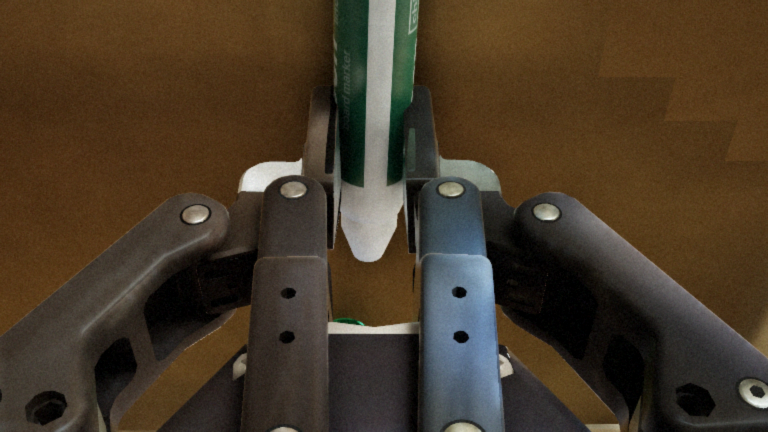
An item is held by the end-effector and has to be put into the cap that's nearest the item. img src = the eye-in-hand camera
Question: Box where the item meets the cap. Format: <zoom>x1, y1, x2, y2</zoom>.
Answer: <zoom>160, 22, 570, 432</zoom>
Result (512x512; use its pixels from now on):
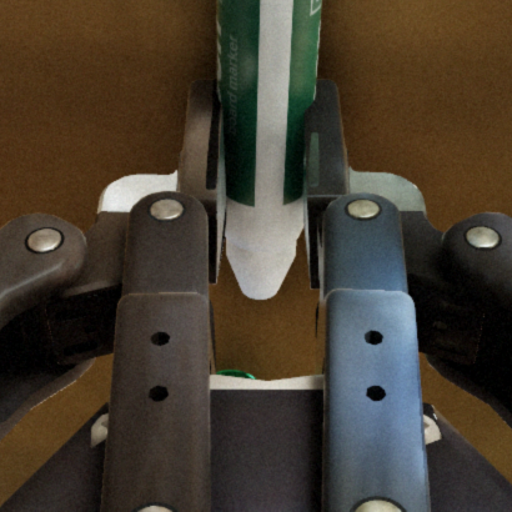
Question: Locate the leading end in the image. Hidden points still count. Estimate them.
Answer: [259, 286]
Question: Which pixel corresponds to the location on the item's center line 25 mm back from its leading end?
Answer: [262, 193]
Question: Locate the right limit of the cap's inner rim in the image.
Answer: [261, 393]
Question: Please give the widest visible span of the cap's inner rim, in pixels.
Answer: 62 px
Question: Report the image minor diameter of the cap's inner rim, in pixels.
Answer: 46 px
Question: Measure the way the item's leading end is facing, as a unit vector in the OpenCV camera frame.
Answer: [-0.04, 0.77, 0.64]
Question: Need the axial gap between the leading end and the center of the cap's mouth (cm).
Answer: 3.60 cm
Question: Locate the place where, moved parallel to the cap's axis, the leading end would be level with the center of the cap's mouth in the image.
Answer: [257, 401]
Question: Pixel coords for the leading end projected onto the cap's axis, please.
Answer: [229, 278]
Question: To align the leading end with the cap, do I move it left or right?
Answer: left
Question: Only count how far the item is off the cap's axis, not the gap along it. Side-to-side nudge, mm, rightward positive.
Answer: -6.4 mm
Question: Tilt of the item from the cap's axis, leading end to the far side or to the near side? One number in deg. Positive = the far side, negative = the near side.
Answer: 1
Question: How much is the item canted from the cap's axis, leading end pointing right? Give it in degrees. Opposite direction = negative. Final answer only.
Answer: -1
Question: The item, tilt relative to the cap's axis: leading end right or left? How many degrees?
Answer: left, 1°
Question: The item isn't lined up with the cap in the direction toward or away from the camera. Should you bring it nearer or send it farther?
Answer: Farther
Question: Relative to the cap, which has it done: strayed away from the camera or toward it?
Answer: toward
